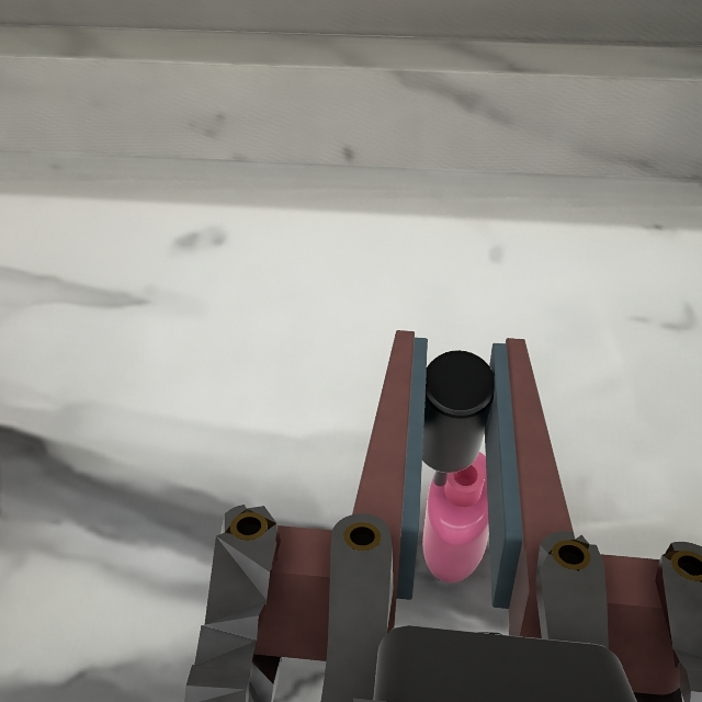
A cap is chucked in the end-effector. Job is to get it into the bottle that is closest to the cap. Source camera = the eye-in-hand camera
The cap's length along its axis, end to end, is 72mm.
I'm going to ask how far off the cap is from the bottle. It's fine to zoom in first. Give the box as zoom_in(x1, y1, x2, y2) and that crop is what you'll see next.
zoom_in(360, 400, 490, 530)
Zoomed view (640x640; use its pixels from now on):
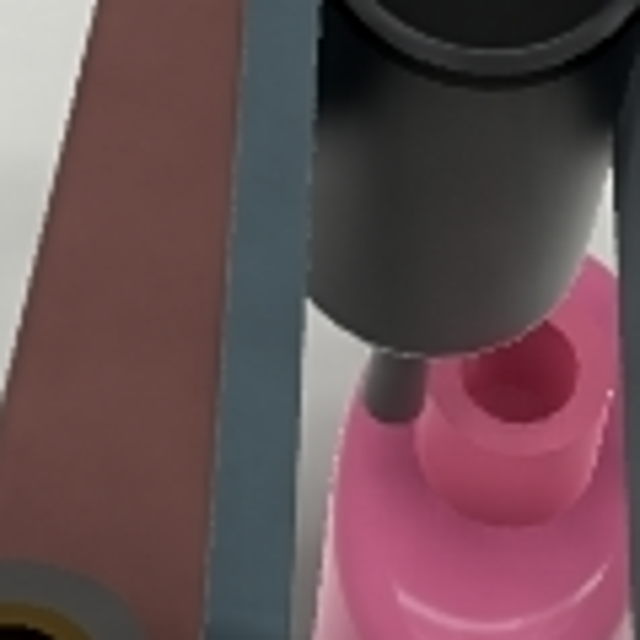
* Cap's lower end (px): [394, 393]
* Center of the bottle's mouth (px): [518, 367]
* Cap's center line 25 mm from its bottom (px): [420, 257]
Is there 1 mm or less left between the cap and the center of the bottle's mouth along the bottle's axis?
Yes
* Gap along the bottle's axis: 1.0 mm
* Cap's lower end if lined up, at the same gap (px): [519, 361]
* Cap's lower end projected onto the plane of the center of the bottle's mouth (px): [393, 400]
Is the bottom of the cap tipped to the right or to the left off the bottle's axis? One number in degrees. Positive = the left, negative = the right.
+2
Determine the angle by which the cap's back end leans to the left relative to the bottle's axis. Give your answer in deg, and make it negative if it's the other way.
-2
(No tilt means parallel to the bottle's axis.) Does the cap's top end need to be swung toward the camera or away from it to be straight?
The top end needs to be swung away from the camera.
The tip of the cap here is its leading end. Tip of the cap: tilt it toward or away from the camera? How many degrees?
Toward, 7°
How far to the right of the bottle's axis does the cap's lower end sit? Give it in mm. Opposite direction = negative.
-7.1
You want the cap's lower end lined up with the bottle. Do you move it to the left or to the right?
Right
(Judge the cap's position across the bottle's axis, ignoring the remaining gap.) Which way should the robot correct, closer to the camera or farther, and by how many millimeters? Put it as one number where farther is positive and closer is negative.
+3.3 mm
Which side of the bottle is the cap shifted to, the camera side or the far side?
The camera side, 3.3 mm.
